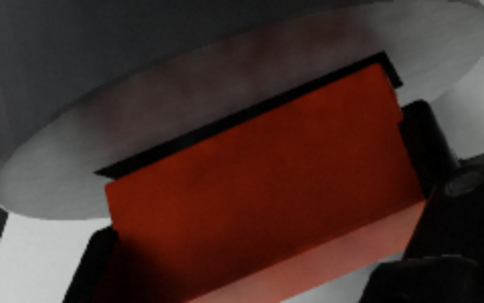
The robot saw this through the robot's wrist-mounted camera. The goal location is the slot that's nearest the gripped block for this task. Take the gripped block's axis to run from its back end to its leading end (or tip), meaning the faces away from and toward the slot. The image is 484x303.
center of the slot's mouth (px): (256, 126)
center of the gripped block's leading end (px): (260, 144)
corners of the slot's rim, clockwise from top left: (91, 173), (384, 50), (404, 85), (152, 189)
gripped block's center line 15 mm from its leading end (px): (282, 211)
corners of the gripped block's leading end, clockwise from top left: (101, 184), (378, 59), (405, 108), (160, 216)
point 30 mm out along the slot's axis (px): (304, 267)
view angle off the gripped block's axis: 66.4°
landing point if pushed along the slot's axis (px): (254, 124)
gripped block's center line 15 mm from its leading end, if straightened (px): (284, 214)
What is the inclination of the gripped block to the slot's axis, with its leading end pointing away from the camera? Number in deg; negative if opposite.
9.3
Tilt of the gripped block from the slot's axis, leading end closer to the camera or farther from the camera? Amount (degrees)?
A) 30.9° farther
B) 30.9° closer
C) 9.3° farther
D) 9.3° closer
C
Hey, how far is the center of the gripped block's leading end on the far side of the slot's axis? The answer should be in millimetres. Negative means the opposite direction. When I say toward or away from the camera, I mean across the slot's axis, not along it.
-2.2
